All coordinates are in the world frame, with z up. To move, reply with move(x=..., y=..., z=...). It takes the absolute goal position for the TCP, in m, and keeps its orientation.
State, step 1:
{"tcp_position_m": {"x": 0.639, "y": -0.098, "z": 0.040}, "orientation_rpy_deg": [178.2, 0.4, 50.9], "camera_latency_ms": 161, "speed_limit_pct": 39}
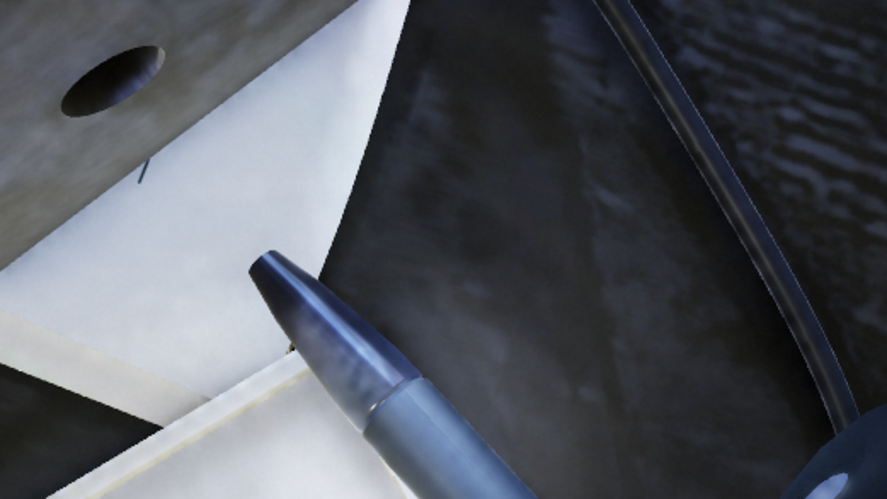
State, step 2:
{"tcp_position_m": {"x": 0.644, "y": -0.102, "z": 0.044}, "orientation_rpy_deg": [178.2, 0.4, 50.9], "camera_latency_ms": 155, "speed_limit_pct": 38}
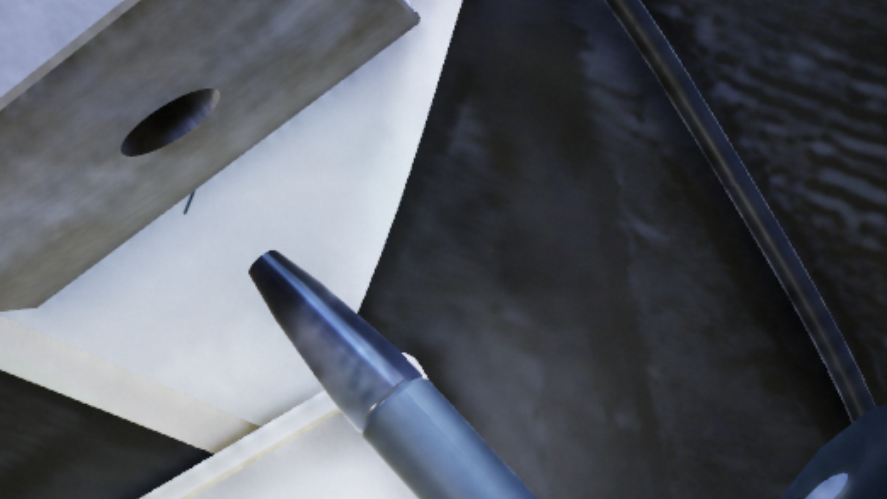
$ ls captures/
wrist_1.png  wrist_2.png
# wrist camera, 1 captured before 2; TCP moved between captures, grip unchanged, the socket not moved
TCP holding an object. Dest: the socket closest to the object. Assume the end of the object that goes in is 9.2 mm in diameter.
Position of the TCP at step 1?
{"x": 0.639, "y": -0.098, "z": 0.040}
